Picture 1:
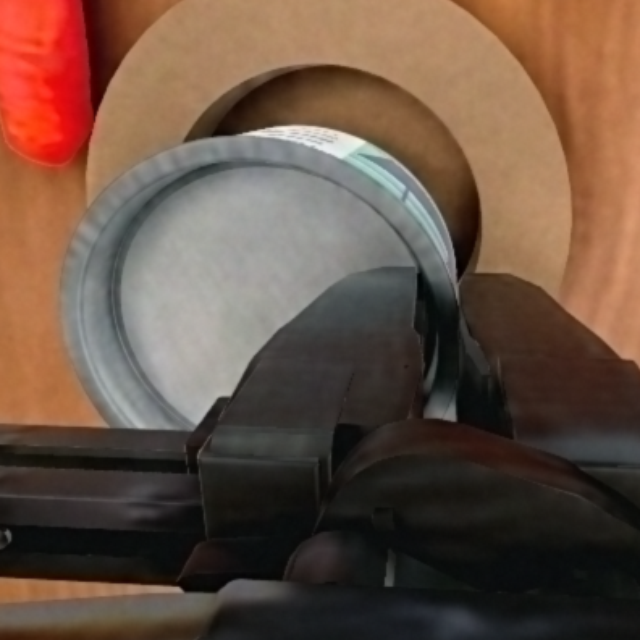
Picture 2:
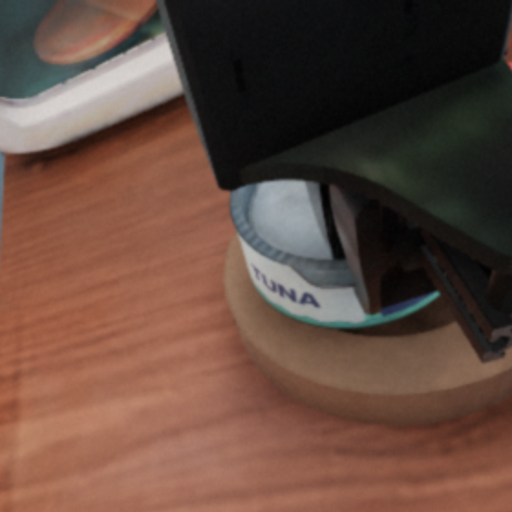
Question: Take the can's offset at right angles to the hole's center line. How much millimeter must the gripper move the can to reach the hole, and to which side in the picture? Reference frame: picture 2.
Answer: 10.7 mm to the right
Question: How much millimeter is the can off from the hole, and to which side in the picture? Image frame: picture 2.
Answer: 10.7 mm to the left
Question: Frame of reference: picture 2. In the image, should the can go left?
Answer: No
